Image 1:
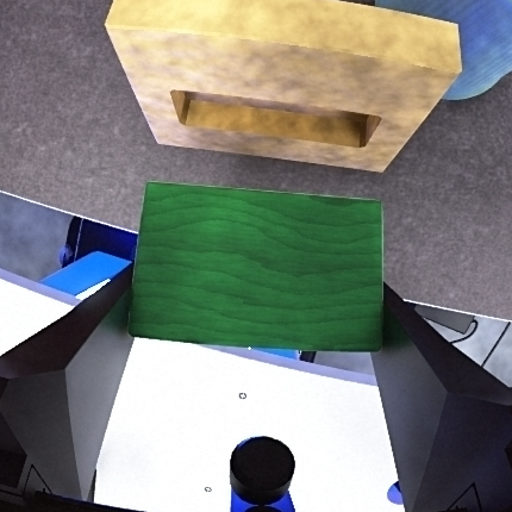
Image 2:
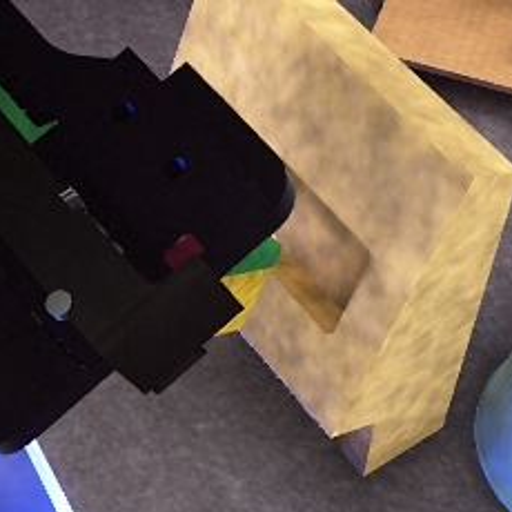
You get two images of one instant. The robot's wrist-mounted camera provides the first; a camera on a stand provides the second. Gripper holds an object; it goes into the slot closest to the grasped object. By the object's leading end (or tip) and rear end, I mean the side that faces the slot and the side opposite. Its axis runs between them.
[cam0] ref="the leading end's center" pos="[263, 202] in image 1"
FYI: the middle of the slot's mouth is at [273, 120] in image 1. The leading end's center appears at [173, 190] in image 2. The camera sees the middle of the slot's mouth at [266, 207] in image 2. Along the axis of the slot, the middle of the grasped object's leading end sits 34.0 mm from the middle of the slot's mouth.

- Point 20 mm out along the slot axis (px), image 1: [267, 171]
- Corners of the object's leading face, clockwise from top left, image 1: [145, 178], [383, 198], [361, 221], [158, 205]
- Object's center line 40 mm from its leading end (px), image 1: [255, 328]
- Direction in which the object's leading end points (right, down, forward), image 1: [0.05, -0.94, 0.33]
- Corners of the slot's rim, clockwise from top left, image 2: [205, 79], [373, 254], [330, 338], [174, 166]
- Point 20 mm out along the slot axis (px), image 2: [207, 214]
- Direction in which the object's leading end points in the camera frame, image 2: [0.60, -0.24, 0.77]
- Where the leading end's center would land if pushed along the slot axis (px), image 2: [278, 179]
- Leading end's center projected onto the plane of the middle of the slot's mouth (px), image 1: [275, 108]
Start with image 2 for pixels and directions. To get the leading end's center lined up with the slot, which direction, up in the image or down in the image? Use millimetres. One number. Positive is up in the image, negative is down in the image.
-7
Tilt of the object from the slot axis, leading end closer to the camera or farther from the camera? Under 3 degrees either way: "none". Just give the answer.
Farther
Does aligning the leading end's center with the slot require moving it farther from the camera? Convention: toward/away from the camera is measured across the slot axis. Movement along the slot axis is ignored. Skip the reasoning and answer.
Yes
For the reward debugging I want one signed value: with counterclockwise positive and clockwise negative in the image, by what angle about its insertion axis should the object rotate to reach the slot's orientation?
1.9°
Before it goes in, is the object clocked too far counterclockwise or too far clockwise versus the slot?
clockwise
